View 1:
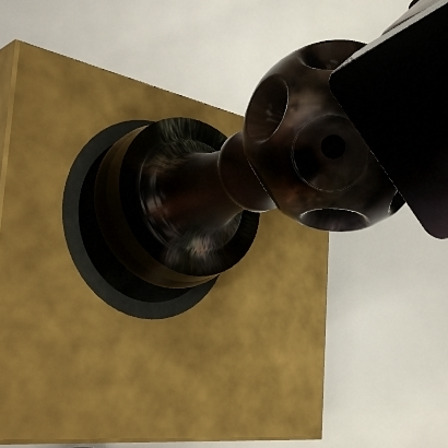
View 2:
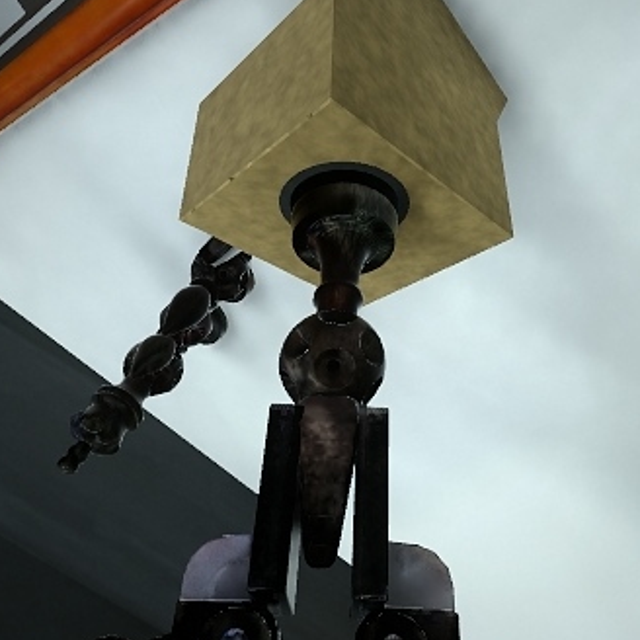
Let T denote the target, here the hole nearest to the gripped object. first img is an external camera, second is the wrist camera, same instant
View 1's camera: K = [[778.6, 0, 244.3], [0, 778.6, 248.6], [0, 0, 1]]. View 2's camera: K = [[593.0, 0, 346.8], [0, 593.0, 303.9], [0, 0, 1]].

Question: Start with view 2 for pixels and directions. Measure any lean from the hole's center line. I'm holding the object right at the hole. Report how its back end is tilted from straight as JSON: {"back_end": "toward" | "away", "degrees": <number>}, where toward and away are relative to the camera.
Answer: {"back_end": "toward", "degrees": 8}

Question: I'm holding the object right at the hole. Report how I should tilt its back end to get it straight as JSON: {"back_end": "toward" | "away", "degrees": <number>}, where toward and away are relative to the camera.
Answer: {"back_end": "away", "degrees": 8}

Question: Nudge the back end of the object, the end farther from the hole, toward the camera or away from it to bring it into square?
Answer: Away from it

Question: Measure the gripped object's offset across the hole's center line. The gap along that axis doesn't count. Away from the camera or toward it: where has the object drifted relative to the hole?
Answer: Toward it
